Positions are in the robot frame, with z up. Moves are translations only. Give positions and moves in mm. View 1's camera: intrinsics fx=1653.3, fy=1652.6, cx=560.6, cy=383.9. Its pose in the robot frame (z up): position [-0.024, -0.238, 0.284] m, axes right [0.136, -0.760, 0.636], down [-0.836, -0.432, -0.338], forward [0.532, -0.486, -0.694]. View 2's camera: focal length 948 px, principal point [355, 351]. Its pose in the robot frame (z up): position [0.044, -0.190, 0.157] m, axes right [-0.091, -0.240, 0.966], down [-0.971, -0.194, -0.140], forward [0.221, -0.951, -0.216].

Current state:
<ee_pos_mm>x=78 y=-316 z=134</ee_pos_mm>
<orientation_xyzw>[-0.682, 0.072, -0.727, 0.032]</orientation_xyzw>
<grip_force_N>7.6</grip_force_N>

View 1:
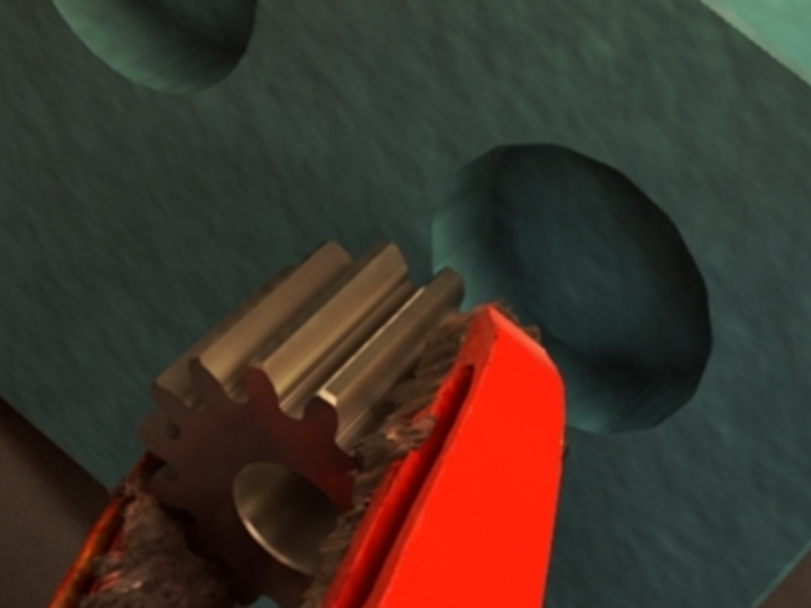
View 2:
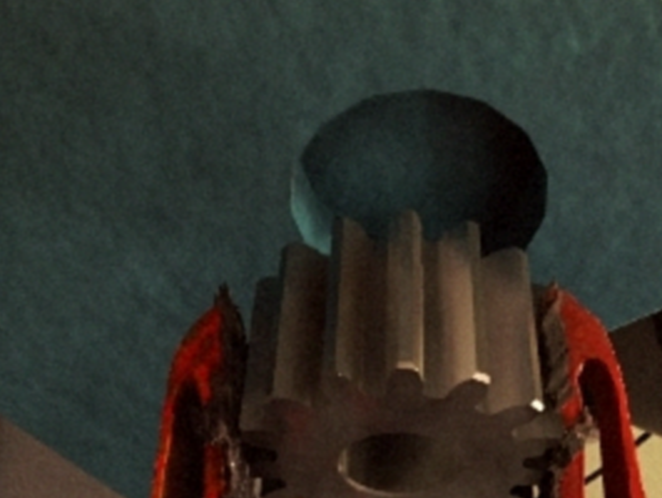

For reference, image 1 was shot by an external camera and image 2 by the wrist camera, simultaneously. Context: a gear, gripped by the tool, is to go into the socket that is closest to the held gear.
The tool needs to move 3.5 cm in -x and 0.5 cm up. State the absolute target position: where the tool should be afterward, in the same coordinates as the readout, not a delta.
x=43 y=-316 z=139
